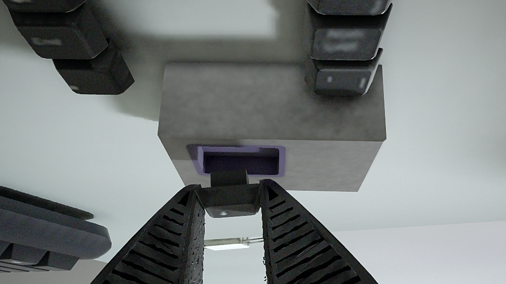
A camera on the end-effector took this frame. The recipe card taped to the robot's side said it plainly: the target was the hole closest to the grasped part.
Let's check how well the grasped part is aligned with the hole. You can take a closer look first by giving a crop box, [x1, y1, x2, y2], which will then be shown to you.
[130, 84, 330, 284]
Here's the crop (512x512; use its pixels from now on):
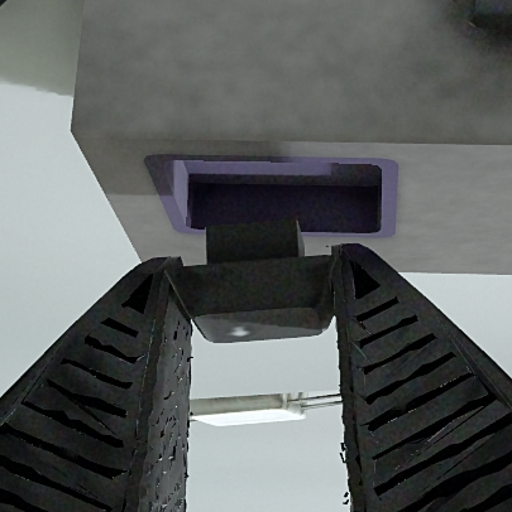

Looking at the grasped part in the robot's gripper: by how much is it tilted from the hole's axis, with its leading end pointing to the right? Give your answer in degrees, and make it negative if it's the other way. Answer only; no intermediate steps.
-6

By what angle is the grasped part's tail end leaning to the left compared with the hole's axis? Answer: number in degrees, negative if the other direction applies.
-6

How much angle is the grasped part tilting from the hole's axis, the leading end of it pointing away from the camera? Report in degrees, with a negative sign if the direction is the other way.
0

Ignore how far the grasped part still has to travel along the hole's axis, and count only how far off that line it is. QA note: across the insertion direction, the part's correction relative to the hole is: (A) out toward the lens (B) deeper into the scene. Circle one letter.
B

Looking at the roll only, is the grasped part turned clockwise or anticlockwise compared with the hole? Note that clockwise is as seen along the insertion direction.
anticlockwise

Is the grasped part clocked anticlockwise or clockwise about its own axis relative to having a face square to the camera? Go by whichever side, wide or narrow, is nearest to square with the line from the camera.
anticlockwise
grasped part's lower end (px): x=256, y=236
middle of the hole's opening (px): x=277, y=199
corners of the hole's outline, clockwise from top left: x=159, y=159, x=382, y=164, x=381, y=233, x=187, y=229
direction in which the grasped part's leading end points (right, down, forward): [-0.06, -0.93, 0.35]

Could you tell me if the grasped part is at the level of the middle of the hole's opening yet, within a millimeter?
no
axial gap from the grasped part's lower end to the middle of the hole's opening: 5 mm
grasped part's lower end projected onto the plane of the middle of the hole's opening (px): x=258, y=189
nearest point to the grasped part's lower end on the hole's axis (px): x=275, y=245
